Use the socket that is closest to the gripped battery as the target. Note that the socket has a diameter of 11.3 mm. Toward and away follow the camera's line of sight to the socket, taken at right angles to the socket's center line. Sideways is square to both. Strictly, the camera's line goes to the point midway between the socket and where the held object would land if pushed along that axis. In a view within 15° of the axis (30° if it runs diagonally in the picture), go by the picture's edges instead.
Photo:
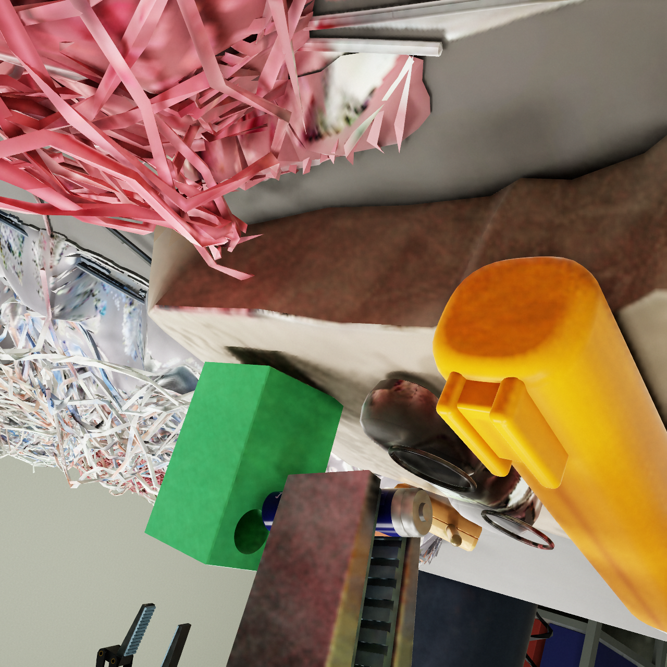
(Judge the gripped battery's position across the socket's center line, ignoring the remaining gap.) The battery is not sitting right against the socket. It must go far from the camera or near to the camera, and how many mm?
Near to the camera, by 2.5 mm.
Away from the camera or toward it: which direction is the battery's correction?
Toward the camera.
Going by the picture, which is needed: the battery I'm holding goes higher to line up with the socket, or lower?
lower
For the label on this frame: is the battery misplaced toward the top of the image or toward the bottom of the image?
Top
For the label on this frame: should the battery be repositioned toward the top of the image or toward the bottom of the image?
Bottom
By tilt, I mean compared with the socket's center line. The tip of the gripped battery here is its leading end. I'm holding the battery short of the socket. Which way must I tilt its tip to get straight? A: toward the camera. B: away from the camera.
B
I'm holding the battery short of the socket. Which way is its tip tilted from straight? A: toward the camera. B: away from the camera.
A
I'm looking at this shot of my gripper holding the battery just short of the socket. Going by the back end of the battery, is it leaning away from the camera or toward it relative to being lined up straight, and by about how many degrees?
Away from the camera, 2°
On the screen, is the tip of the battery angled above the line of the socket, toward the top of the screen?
No
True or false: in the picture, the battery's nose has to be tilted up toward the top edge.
True
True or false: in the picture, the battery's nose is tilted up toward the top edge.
False
